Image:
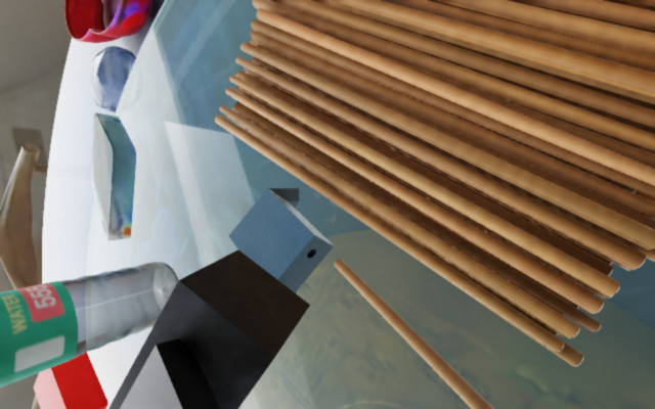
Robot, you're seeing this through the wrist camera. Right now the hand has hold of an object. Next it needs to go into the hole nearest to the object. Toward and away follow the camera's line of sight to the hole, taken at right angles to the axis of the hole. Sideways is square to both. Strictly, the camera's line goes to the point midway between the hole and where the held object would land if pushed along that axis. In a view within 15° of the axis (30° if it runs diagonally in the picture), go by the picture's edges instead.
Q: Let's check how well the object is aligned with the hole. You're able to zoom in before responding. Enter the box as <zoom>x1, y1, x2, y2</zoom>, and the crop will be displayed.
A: <zoom>280, 210, 390, 320</zoom>
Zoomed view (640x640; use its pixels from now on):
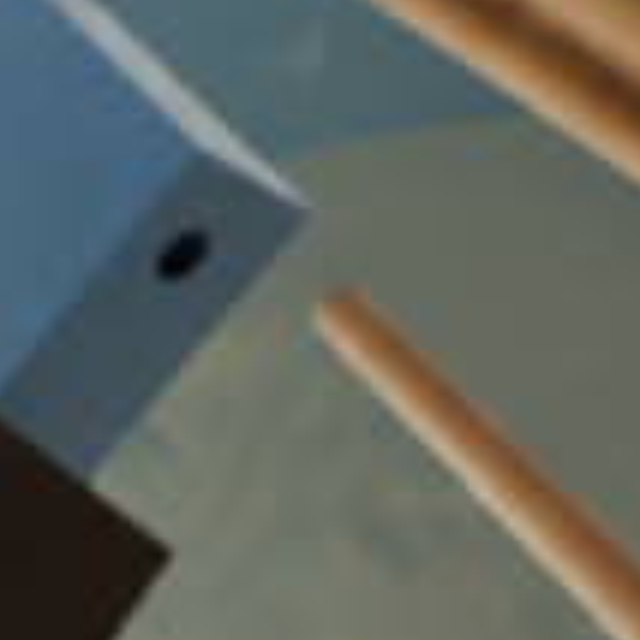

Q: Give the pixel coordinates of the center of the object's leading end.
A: (329, 301)

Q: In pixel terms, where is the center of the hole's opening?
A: (183, 255)

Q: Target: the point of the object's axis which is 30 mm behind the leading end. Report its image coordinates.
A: (553, 526)

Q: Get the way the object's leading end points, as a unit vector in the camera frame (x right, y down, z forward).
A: [-0.64, -0.57, 0.51]

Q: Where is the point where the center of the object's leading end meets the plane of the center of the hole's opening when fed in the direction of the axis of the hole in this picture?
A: (244, 217)

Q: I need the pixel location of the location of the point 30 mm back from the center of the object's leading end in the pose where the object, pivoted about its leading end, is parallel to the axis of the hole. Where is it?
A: (546, 518)

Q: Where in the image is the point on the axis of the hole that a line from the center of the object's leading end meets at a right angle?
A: (266, 343)

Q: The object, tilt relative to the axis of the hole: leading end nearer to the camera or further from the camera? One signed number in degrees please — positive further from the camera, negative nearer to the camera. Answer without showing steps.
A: -6

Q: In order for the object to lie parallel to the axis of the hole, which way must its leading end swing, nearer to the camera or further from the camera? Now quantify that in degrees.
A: Further, 6 deg
